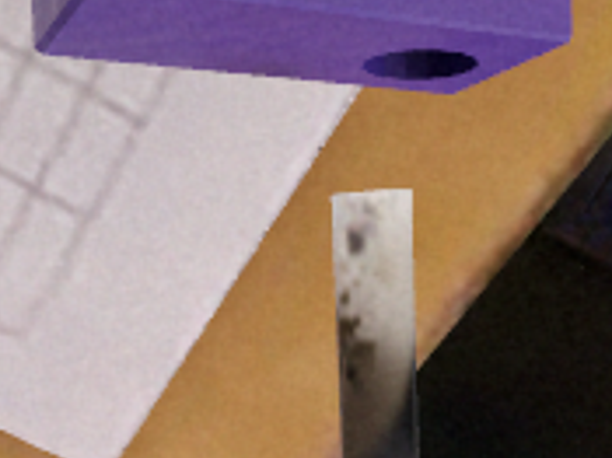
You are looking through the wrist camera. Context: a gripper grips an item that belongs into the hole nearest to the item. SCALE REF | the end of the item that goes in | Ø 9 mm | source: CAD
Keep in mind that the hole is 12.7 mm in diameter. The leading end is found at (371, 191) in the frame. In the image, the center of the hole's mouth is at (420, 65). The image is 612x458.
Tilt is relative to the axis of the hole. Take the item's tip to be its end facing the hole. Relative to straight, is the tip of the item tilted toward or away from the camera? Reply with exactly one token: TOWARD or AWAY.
TOWARD
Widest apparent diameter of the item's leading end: 80 px
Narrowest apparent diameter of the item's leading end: 5 px
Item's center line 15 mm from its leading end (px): (375, 326)
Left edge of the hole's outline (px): (361, 66)
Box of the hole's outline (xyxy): [362, 49, 478, 79]
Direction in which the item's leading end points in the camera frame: [-0.03, -0.98, -0.17]
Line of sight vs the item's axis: 87°
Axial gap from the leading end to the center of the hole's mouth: 13 mm
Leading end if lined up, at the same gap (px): (422, 187)
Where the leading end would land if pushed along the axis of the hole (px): (368, 70)
